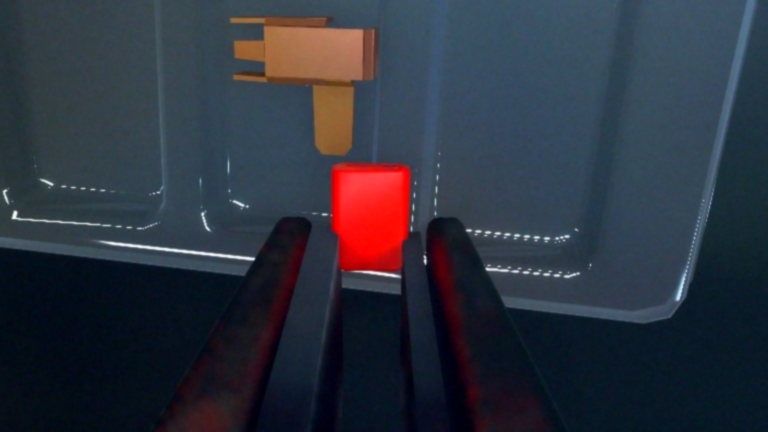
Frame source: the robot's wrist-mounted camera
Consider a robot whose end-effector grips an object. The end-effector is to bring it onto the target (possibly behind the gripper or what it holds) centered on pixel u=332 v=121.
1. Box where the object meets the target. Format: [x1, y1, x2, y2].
[170, 0, 540, 370]
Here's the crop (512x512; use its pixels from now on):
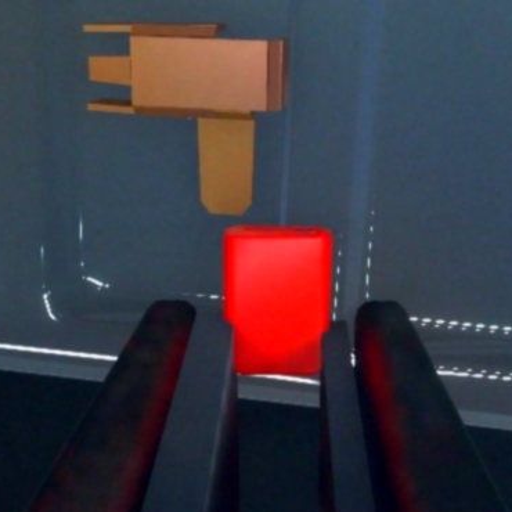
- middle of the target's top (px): [225, 167]
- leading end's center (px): [277, 292]
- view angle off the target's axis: 16.4°
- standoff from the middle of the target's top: 4.0 mm
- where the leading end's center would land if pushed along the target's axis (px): [285, 276]
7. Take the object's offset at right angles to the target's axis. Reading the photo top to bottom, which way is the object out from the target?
Toward the bottom
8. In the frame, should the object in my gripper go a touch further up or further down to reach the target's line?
up
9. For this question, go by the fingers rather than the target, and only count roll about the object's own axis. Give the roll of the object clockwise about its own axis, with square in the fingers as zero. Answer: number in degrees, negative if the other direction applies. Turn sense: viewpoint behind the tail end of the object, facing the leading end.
1.1
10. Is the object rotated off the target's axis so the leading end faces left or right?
left
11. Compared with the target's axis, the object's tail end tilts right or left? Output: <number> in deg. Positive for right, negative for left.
7.9
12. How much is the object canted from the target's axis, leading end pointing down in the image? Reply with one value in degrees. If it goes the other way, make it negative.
1.6
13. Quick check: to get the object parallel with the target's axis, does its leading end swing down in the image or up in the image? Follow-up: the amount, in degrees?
up, 1.6°
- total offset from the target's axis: 10.2 mm
